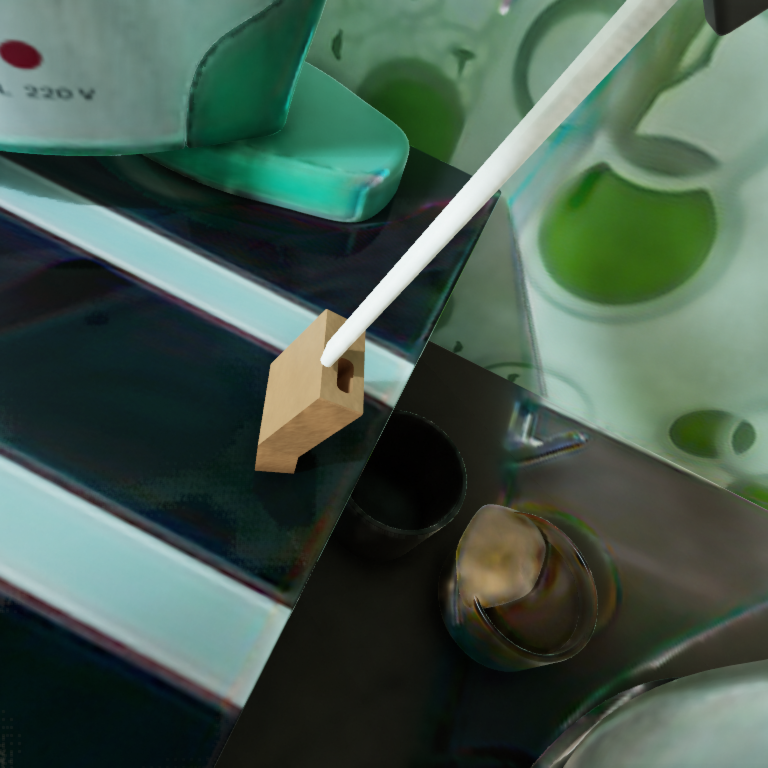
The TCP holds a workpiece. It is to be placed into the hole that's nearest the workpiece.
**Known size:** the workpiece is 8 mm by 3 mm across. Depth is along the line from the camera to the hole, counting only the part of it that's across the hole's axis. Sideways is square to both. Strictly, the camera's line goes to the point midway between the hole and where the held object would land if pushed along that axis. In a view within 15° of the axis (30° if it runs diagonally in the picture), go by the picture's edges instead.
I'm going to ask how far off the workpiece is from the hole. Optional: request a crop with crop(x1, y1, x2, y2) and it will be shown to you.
crop(280, 270, 460, 450)
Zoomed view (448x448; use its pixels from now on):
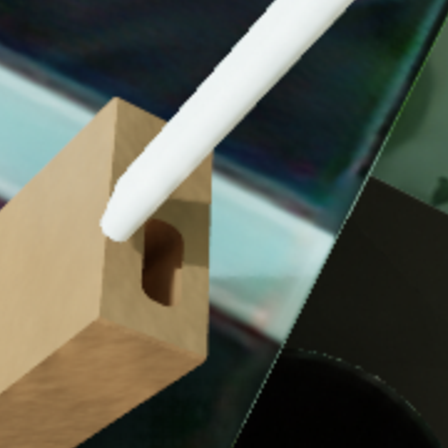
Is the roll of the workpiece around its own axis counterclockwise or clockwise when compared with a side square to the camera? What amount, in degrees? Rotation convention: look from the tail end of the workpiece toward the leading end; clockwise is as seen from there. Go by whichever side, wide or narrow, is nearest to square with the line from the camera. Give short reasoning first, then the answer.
Across its leading end, its midline runs from [110, 199] to [137, 216]
Square to the camera, that would run from [111, 197] to [135, 219]
So it's rolled about 15° counterclockwise
Final answer: counterclockwise, 15°
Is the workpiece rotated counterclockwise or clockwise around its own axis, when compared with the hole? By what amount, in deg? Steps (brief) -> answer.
Across its leading end, its midline runs from [110, 199] to [137, 216]
Matched to the hole, that would run from [109, 203] to [138, 213]
So it's rolled about 15° clockwise
Final answer: clockwise, 15°
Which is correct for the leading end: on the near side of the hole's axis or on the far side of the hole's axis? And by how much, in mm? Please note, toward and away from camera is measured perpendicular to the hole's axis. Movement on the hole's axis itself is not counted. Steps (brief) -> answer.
Leading end at [123, 208], hole at [163, 262]
Gap along the axis ≈ 2.4 mm
Pushed straight in, it lands at [110, 220]
Its miss has a component of 13.7 px to the near side
Scale that way ≈ 7.36 px/mm
Offset = 13.7 / 7.36 = 1.9 mm
Final answer: near side, 1.9 mm
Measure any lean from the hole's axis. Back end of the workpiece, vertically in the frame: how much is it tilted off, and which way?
5°, up
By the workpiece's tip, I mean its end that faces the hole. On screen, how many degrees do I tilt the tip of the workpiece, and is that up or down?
5°, up
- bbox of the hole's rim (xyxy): [141, 219, 183, 306]
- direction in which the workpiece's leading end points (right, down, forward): [-0.54, 0.46, 0.70]
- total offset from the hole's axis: 6.6 mm
